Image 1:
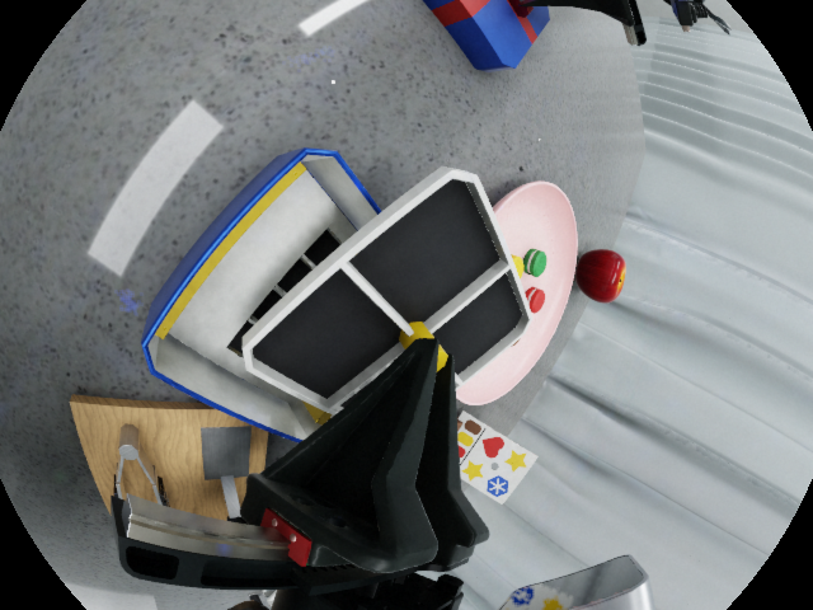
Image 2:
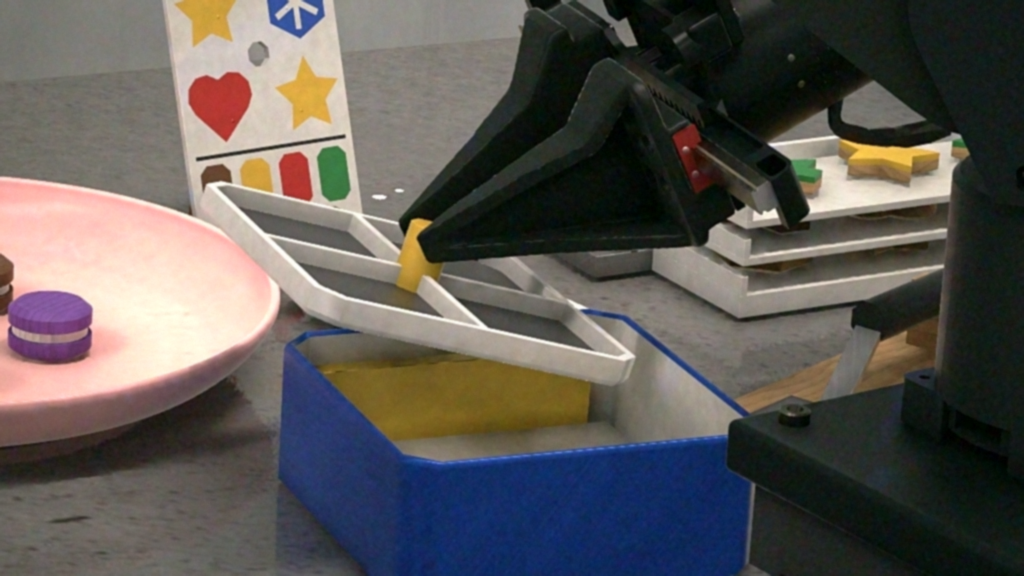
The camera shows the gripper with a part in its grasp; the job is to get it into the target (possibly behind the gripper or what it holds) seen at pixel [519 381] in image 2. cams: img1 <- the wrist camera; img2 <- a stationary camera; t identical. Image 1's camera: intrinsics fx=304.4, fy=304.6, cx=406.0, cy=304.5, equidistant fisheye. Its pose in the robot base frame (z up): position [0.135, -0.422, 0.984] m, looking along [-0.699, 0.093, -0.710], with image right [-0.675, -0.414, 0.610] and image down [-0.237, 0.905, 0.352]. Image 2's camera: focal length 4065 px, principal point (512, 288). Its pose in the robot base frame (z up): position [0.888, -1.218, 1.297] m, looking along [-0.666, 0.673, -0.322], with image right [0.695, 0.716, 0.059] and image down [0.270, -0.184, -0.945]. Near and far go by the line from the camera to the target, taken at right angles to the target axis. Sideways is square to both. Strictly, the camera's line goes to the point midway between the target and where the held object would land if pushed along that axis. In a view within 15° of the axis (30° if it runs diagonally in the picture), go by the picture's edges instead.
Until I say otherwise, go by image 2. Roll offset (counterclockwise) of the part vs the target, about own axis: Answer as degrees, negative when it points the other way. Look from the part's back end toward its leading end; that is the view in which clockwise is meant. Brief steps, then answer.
Across its leading end, its midline runs from (249, 260) to (562, 330)
Matched to the target, that would run from (249, 259) to (563, 330)
So it's rolled about 1° counterclockwise
Answer: 1
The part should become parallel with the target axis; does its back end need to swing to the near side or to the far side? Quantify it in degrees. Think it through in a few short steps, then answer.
Leading end at (409, 295)
10 mm back along its center line: (419, 265)
If it were straight, that would be at (411, 265)
The difference has a component of 1.0 px to the far side
At about 1.04 px/mm, that's 1.0 / 1.04 = 1.0 mm
Its back end leans asin(1.0 / 10) = 6° that way, so its leading end points to the near side
Answer: 6° to the near side
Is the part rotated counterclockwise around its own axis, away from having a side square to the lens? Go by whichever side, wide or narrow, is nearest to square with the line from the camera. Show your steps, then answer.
Across its leading end, its midline runs from (249, 260) to (562, 330)
Square to the camera, that would run from (240, 237) to (578, 354)
So it's rolled about 27° counterclockwise
Answer: Yes
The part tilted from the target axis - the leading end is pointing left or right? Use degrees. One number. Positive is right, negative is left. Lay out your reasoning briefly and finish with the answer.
Leading end at (409, 295)
10 mm back along its center line: (419, 265)
If it were straight, that would be at (411, 265)
The difference has a component of 8.7 px right
At about 3.26 px/mm, that's 8.7 / 3.26 = 2.7 mm
Its back end leans asin(2.7 / 10) = 16° that way, so its leading end points left
Answer: -16
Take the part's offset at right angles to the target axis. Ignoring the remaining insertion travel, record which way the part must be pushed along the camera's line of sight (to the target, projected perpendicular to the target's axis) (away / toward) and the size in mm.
Toward, 12.7 mm
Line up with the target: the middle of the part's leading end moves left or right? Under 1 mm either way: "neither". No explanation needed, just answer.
Right
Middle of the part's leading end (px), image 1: (410, 329)
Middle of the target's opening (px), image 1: (315, 328)
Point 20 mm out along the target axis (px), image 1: (334, 349)
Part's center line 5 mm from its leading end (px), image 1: (414, 336)
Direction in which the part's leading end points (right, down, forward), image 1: [-0.40, -0.55, 0.74]
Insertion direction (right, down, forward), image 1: [-0.61, -0.35, 0.71]
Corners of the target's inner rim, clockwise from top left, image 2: (282, 334), (613, 308), (767, 430), (414, 464)
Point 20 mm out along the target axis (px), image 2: (523, 320)
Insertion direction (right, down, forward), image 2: [-0.06, 0.94, 0.32]
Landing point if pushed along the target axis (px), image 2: (405, 360)
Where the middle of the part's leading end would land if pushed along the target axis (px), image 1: (384, 312)
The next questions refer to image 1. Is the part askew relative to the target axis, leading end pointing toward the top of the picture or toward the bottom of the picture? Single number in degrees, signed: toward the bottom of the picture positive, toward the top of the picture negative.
-16
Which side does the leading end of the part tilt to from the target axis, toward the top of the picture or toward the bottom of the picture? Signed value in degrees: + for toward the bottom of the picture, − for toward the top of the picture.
-16
